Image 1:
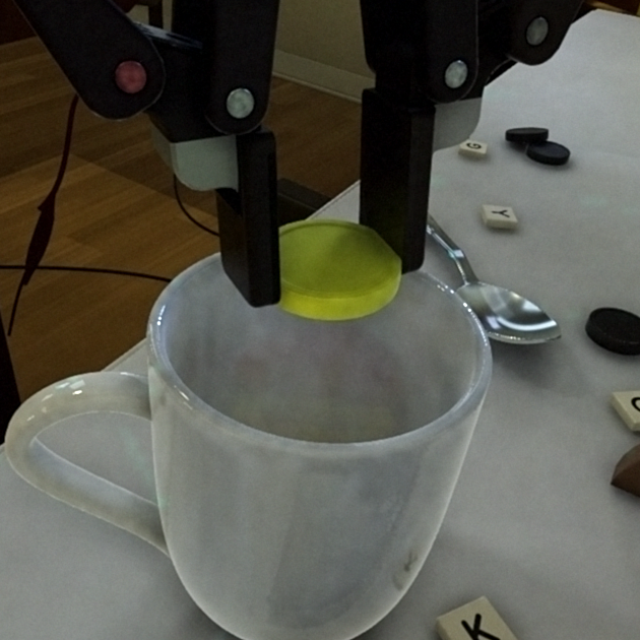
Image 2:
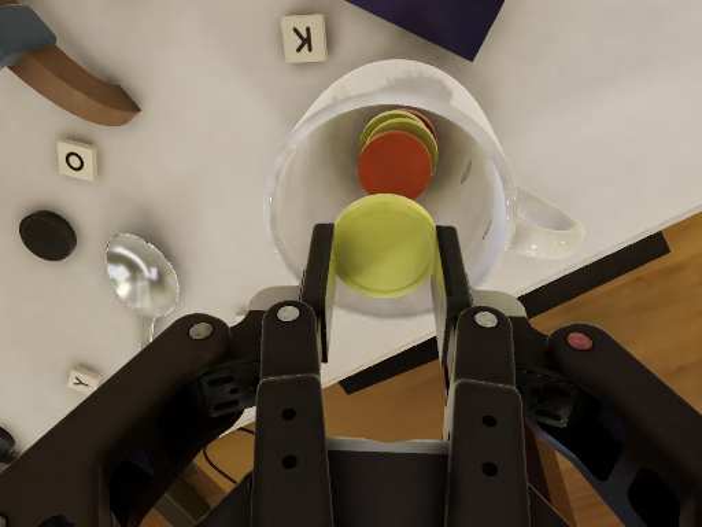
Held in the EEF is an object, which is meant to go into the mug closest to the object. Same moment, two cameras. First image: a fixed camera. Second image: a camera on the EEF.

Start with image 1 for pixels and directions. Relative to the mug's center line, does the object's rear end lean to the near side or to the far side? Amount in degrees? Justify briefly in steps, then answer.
If it were straight, the object would be seen about 57° from end-on
It's seen about 55° from end-on
Its rear end leans 57 - 55 = 2° to the near side, so its leading end points to the far side
Answer: near side, 2°
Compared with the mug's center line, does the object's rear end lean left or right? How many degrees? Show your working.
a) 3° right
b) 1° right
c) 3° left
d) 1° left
Leading end at [327, 276]
10 mm back along its center line: [330, 239]
If it were straight, that would be at [332, 238]
The difference has a component of 2.5 px left
At about 4.54 px/mm, that's 2.5 / 4.54 = 0.6 mm
Its rear end leans asin(0.6 / 10) = 3° that way, so its leading end points right
Answer: c
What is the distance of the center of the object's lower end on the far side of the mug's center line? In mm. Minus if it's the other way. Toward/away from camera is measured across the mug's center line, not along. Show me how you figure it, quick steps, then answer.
Image 1: leading end at [327, 276], mug at [322, 325]
Image 2: leading end at [384, 243], mug at [386, 221]
Let g be the gap along the axis, d the offset away from image 1's camera, and s the offset to the right in image 1
s ≈ -0.3 mm
In image 1 it looks 11.3 mm out along the axis: 0.8 g + 0.6 d = 11.3
In image 2 it looks 6.5 mm out along the axis: 0.43 g + 0.82 d - 0.37 s = 6.5
Solving: g = 13.6 mm, d = 0.6 mm
Answer: 0.6
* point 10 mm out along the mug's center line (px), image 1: [326, 291]
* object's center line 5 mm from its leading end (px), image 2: [384, 251]
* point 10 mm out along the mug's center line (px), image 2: [384, 235]
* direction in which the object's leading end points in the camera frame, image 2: [0.05, -0.50, 0.86]
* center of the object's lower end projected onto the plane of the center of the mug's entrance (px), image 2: [386, 223]
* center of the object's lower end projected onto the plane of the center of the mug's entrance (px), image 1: [320, 323]
